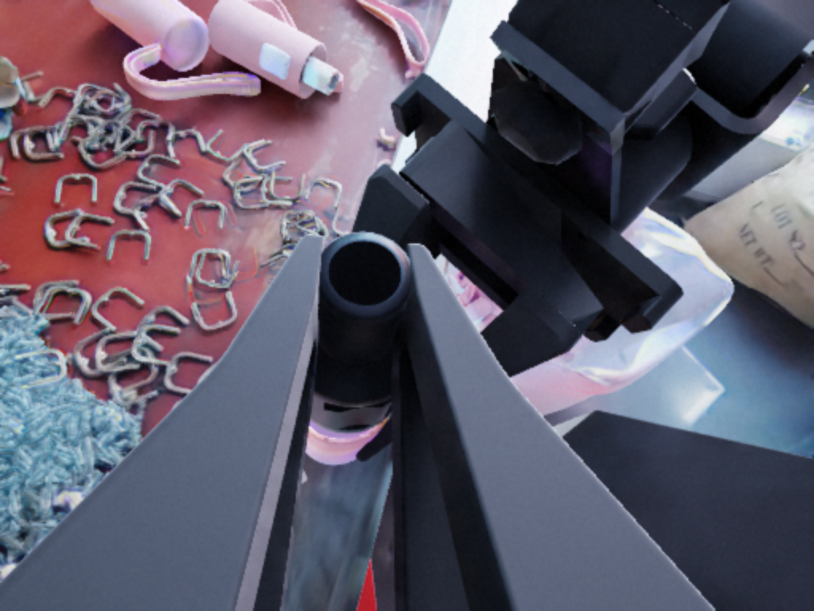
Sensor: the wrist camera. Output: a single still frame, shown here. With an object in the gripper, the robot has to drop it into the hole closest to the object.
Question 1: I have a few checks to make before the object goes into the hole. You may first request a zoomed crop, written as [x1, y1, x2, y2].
[230, 240, 520, 530]
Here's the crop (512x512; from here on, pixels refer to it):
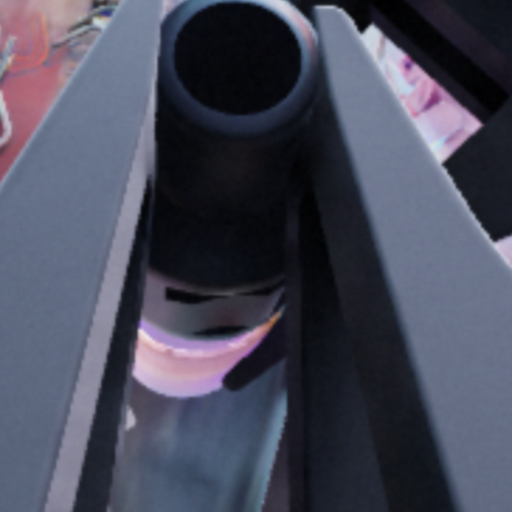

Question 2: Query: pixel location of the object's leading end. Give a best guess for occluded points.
(208,240)

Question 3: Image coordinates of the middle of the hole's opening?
(199,266)

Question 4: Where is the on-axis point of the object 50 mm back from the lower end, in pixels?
(235,71)

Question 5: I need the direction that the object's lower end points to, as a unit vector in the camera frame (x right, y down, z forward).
[-0.15, 0.41, 0.90]

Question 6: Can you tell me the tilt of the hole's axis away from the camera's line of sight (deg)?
14°

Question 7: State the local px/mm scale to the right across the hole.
6.0

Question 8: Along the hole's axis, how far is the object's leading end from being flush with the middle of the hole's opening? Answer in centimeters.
Can't tell exactly from nearly end-on: roughly 1.90 to 3.50 cm. A look from the side would help.

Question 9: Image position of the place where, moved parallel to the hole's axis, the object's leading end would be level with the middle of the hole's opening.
(197,289)

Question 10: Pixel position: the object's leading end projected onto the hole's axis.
(211,212)

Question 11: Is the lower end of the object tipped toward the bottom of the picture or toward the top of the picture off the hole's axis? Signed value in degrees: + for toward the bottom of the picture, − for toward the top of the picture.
1

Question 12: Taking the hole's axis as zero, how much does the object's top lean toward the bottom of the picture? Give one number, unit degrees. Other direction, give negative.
-1

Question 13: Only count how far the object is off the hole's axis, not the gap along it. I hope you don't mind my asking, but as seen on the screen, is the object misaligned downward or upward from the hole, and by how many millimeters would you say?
Downward, 3.9 mm
